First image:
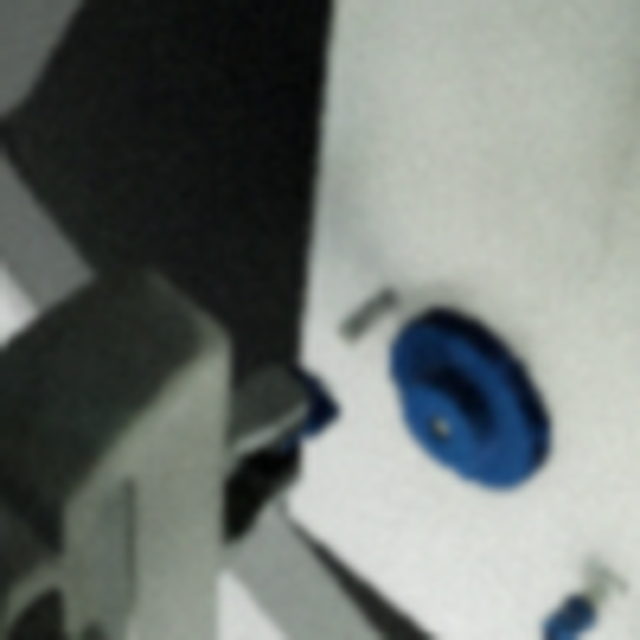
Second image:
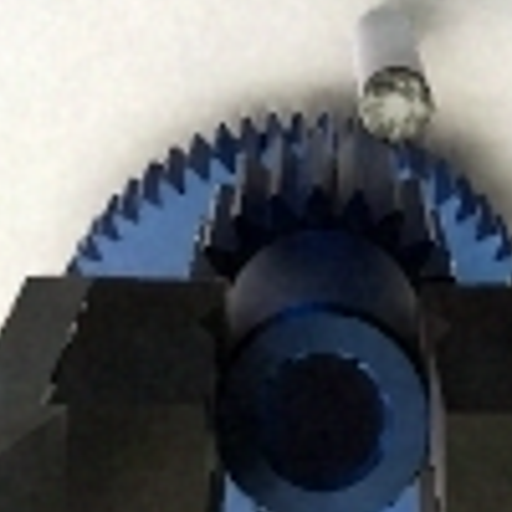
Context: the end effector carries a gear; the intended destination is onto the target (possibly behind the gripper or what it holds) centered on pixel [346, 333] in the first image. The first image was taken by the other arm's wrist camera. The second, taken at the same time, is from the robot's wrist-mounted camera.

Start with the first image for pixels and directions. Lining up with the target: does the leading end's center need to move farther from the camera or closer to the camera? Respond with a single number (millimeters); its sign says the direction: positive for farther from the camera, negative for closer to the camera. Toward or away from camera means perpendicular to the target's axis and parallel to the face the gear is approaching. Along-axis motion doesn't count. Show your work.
The first image: leading end at (314, 394), target at (346, 333)
The second image: leading end at (321, 257), target at (397, 105)
Let g be the gap along the axis, d the offset away from the first image's camera, and s the offset downward in the first image
s ≈ 8.5 mm
In the first image it looks 19.4 mm out along the axis: 0.86 g + 0.51 d = 19.4
In the second image it looks 10.5 mm out along the axis: 0.36 g - 0.59 d + 0.72 s = 10.5
Solving: g = 19.8 mm, d = 4.7 mm
Answer: -4.7
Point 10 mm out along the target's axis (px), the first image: (324, 350)
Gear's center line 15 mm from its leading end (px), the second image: (322, 366)
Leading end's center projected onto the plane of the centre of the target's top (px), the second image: (319, 157)
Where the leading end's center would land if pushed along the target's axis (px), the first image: (356, 360)
